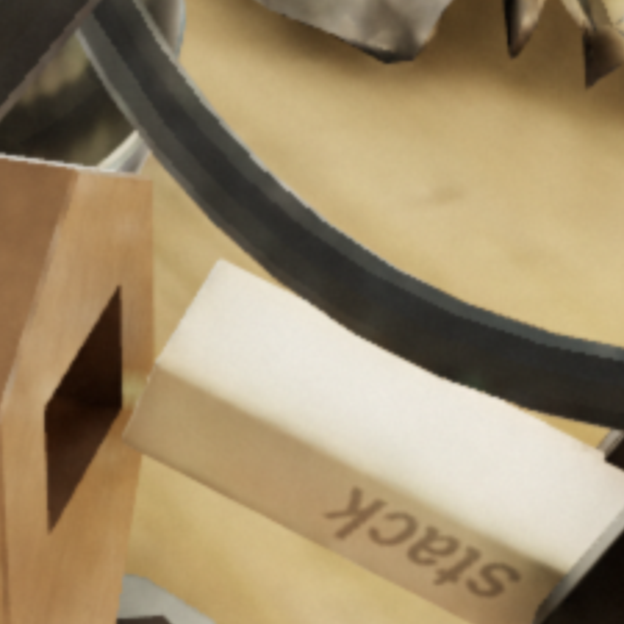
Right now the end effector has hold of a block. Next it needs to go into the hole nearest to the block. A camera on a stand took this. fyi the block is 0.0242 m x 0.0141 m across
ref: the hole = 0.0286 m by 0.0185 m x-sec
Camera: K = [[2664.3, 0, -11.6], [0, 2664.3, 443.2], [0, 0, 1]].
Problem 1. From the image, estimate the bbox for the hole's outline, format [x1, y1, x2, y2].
[43, 281, 122, 538]

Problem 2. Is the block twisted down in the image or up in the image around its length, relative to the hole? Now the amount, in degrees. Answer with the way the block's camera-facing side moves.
down, 3 degrees

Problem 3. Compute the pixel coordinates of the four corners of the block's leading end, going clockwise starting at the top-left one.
(220, 255), (184, 335), (118, 443), (154, 363)

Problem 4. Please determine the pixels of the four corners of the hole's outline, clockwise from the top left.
(120, 281), (122, 406), (48, 538), (43, 408)

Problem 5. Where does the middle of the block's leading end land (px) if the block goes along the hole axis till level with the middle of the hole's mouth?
(123, 341)

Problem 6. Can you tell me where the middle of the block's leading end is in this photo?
(169, 348)

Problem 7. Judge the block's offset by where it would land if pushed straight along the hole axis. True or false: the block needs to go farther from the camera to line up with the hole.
False

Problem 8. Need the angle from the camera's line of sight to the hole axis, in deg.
74 degrees

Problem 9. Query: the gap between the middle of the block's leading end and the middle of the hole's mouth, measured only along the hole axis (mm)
6.0 mm

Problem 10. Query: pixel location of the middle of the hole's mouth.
(85, 407)

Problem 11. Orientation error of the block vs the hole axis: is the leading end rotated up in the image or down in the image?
up

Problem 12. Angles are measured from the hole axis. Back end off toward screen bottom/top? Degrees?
Toward screen bottom, 18°

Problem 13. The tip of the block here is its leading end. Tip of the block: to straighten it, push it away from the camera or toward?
Away

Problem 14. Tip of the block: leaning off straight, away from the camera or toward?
Toward
